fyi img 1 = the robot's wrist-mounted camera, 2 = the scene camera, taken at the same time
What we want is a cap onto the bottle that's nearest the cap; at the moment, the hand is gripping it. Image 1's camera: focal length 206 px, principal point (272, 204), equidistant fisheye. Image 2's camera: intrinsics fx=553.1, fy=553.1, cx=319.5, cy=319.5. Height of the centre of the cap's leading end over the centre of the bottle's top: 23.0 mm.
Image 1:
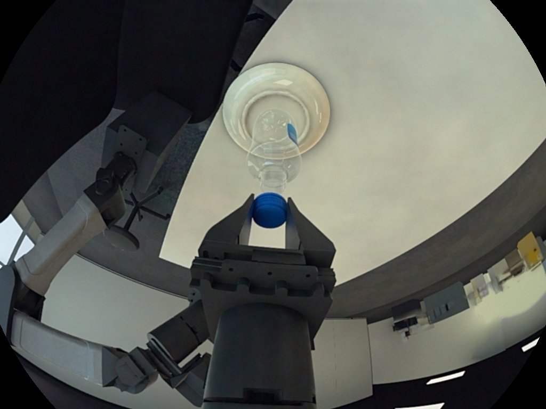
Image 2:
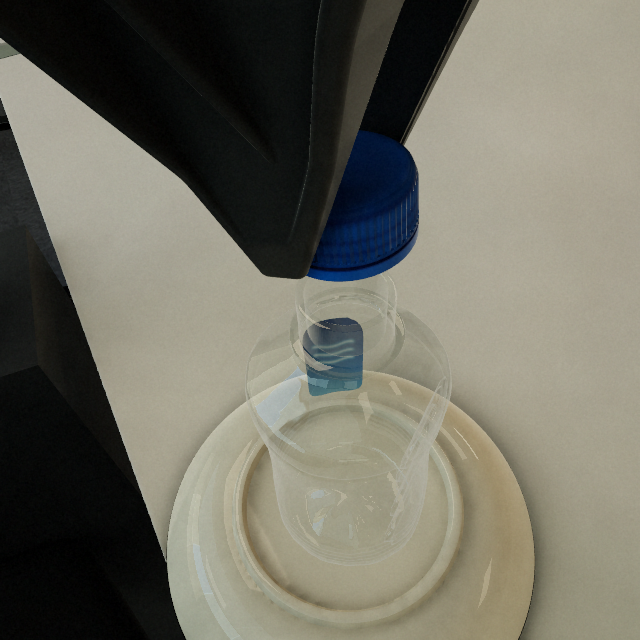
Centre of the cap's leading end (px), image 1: (270, 205)
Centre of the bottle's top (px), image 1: (273, 187)
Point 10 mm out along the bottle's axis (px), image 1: (272, 194)
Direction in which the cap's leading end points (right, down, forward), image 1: [0.02, -0.69, 0.73]
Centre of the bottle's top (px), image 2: (345, 291)
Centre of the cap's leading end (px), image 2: (345, 231)
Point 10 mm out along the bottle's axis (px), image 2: (345, 263)
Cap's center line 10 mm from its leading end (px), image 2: (342, 194)
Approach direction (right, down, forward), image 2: [0.05, 0.63, 0.77]
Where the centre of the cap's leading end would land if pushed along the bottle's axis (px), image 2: (347, 299)
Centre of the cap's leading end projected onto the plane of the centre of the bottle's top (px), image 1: (270, 188)
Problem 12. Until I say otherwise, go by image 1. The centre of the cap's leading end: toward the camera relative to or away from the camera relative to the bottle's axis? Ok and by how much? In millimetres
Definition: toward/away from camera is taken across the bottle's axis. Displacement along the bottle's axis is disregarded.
Away, 1.6 mm
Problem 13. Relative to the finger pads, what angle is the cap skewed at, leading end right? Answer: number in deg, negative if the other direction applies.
-1
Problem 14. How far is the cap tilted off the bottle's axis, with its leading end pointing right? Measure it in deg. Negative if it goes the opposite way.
0
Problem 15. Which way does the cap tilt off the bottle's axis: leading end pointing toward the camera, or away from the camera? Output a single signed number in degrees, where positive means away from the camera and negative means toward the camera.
4
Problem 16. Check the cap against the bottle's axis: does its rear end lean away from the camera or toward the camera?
Toward
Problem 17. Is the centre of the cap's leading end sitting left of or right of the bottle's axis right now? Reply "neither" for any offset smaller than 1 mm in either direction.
Left
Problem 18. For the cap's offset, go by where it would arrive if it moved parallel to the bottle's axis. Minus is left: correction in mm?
2.3 mm
